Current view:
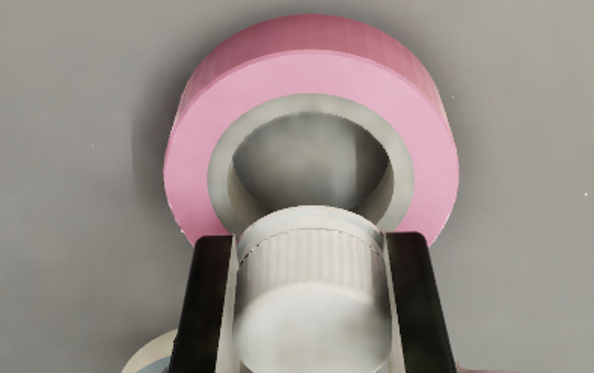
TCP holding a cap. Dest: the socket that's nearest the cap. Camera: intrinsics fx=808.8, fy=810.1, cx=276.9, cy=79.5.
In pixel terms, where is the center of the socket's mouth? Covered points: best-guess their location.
(310, 184)
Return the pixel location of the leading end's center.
(312, 262)
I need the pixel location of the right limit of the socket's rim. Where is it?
(394, 184)
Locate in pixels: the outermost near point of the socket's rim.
(309, 111)
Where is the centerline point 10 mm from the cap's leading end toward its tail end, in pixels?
(313, 309)
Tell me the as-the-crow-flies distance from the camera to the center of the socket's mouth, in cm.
14.3 cm
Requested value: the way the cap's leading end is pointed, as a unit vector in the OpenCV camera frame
[0.02, -0.57, 0.82]
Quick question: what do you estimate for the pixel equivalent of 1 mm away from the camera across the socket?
4.7
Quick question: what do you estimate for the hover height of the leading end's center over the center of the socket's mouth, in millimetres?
9.8
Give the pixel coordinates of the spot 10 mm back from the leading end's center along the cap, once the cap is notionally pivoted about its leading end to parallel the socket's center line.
(312, 304)
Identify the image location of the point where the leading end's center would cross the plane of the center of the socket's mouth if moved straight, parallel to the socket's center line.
(311, 226)
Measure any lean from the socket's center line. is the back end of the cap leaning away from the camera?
yes
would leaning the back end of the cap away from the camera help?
no
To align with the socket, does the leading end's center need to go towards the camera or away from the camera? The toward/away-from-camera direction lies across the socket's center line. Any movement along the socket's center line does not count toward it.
Towards
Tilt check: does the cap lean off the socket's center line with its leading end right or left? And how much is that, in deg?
0.7° left
